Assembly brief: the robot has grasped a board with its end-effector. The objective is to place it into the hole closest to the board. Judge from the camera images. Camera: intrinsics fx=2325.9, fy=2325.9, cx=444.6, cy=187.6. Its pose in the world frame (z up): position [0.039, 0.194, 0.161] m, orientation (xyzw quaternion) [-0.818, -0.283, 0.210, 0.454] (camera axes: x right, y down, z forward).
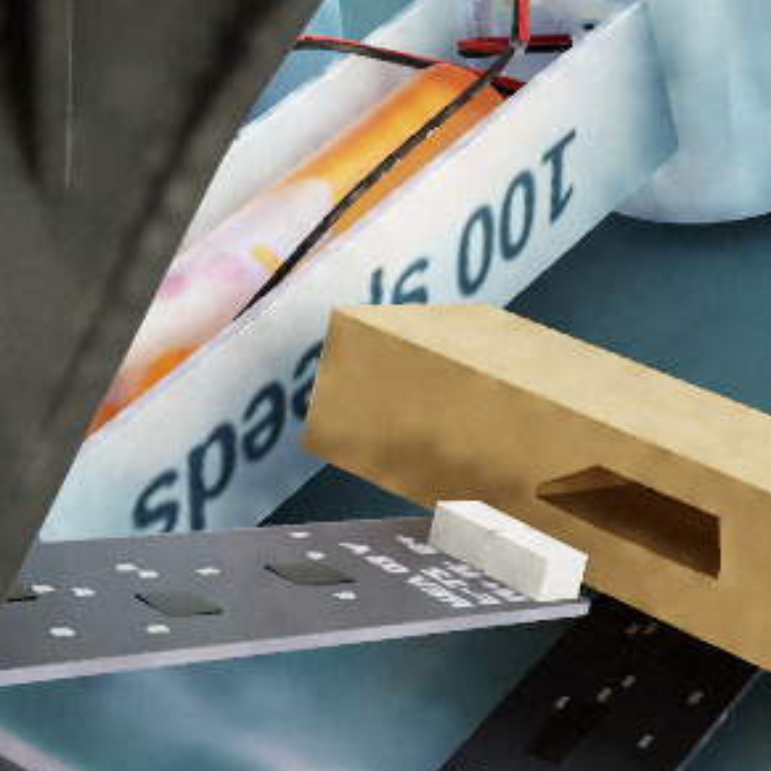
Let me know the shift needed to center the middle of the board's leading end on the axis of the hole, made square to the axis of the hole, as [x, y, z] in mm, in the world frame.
[2.5, 1.3, 2.5]
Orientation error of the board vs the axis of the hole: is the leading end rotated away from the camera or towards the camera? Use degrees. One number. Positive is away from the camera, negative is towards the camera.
-4
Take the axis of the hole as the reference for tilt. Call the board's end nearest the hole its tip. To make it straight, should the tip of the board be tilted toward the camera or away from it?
The tip should be tilted 4° away from the camera.
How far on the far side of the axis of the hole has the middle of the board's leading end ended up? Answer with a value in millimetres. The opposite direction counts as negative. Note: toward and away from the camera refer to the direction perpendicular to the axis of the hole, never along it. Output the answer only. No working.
3.6
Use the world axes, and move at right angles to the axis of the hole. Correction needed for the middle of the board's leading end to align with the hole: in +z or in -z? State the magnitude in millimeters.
+z, 2.5 mm
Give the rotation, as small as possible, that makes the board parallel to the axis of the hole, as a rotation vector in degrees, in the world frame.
[1, 2, 4]
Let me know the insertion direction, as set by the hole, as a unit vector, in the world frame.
[0.00, 0.88, -0.47]
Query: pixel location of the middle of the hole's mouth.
[630, 510]
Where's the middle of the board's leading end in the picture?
[513, 543]
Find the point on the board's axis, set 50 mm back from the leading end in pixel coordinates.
[46, 581]
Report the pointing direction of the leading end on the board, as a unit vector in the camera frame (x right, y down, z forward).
[0.67, 0.06, 0.74]
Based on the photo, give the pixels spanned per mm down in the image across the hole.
11.3
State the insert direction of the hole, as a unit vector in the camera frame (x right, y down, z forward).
[0.62, 0.03, 0.79]
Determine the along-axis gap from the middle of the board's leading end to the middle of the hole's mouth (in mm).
13.0 mm
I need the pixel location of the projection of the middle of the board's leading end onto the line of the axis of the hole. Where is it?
[544, 523]
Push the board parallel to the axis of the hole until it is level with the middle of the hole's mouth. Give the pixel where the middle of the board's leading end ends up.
[600, 529]
